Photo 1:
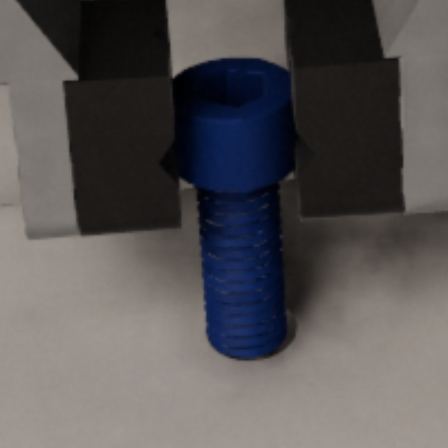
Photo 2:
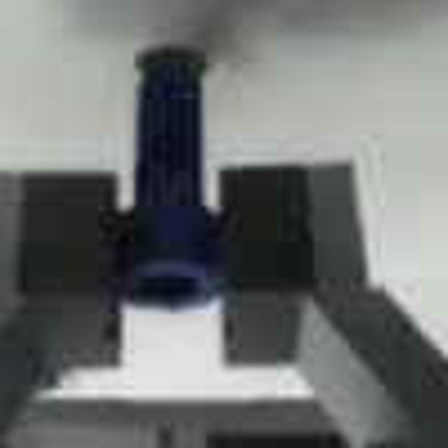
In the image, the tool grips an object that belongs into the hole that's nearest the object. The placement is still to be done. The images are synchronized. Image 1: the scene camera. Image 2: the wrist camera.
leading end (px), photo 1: x=247, y=334
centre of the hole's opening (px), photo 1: x=251, y=328
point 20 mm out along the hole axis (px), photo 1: x=237, y=174
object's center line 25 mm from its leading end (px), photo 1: x=233, y=113
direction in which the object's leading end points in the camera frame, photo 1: [0.07, 0.85, 0.51]
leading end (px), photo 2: x=169, y=85
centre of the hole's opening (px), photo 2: x=172, y=65
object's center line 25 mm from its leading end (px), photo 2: x=169, y=265
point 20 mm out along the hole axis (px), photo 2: x=169, y=218
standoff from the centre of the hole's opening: 2 mm
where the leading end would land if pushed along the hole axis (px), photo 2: x=169, y=74
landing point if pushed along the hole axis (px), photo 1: x=248, y=345
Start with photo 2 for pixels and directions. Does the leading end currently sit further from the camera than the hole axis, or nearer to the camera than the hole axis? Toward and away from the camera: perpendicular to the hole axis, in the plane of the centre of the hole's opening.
further
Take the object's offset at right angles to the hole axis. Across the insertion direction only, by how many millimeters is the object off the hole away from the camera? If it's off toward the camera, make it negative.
+2 mm
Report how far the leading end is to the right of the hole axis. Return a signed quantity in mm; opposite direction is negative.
0
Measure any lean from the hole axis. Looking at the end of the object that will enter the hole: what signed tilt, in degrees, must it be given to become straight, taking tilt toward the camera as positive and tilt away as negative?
9.1°
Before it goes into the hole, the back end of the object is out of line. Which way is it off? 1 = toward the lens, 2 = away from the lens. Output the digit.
1
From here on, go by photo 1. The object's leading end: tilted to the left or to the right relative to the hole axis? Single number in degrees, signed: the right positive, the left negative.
-1.3
